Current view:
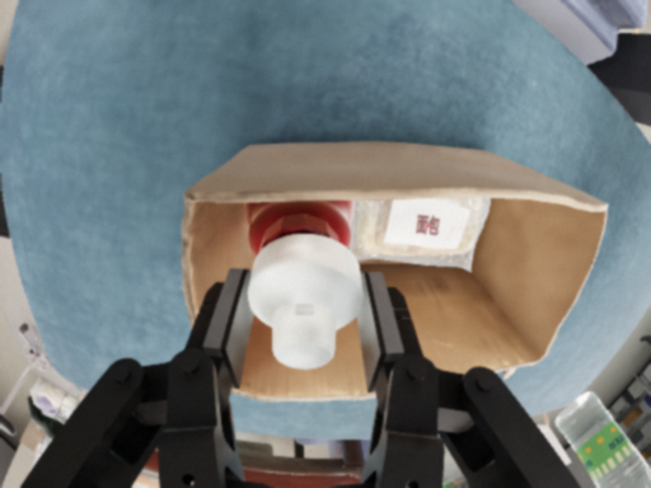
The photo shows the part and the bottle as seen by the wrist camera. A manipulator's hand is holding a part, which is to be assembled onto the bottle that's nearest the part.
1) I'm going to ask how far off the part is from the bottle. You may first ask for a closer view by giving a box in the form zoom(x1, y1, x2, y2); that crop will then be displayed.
zoom(200, 200, 400, 400)
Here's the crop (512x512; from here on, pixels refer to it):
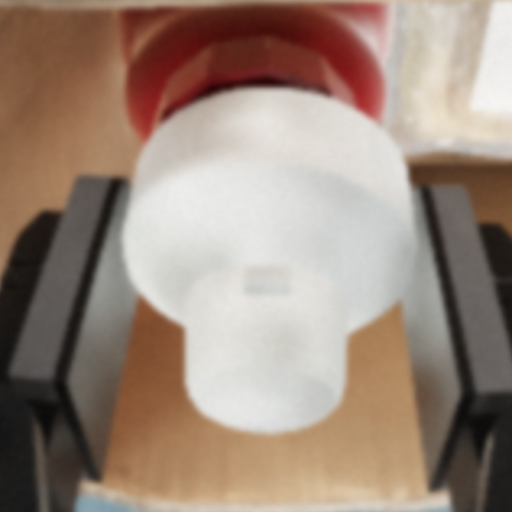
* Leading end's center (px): (271, 192)
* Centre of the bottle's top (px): (257, 170)
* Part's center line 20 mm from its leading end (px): (267, 299)
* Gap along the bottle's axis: 6.3 mm
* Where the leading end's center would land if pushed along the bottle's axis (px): (270, 170)

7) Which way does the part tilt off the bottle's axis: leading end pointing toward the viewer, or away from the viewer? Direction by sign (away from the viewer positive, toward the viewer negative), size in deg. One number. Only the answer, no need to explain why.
-13.6

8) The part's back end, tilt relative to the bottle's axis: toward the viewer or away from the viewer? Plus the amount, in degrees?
Away, 13.6 deg

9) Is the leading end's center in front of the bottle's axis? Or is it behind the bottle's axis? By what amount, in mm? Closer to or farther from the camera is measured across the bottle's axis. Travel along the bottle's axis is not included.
Behind, 0.2 mm

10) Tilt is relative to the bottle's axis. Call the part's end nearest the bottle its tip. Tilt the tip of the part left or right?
Left

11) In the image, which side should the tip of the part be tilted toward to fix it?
Left
